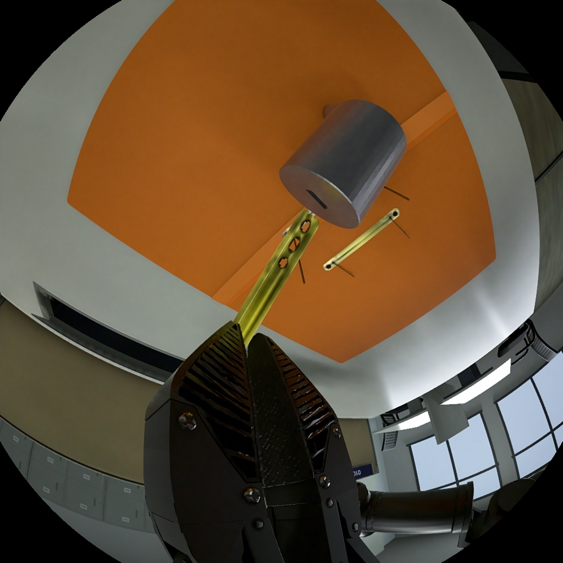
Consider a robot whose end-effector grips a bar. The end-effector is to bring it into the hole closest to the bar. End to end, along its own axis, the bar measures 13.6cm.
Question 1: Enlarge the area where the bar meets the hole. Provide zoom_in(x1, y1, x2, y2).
zoom_in(260, 140, 420, 300)
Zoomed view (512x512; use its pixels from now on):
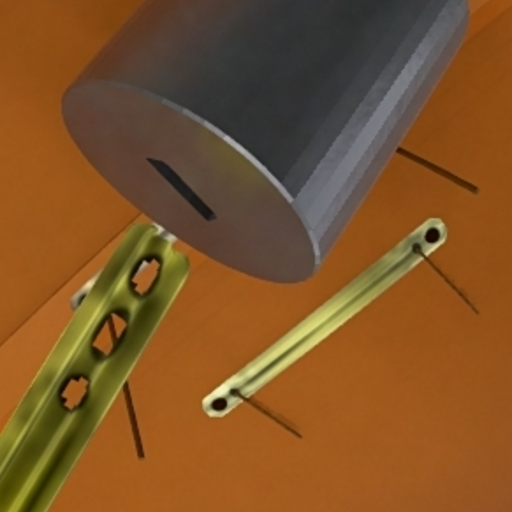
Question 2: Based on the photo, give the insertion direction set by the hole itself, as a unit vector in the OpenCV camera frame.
[0.58, -0.81, -0.03]
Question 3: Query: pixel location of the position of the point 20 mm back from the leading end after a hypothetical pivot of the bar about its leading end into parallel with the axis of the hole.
[95, 342]
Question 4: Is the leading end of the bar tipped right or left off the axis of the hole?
Left
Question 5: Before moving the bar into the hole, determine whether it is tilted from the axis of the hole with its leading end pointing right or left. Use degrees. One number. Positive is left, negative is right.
4
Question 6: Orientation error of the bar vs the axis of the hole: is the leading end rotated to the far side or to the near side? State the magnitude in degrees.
6° to the far side
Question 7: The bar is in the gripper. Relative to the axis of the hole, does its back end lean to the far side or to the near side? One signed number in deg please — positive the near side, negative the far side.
6
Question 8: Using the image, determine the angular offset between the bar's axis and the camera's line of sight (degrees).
67
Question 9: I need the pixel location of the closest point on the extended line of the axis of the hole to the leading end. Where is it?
[148, 237]
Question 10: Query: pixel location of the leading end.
[168, 241]
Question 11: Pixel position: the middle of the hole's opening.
[184, 190]
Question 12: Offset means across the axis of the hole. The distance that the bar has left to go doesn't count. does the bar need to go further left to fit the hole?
yes
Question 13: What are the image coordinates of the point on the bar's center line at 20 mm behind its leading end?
[105, 346]
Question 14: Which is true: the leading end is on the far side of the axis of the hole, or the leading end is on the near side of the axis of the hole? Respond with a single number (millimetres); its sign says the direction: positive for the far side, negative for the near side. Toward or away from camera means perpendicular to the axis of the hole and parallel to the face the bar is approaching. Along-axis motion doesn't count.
-5
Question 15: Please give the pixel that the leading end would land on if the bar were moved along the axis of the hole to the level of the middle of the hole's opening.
[204, 192]
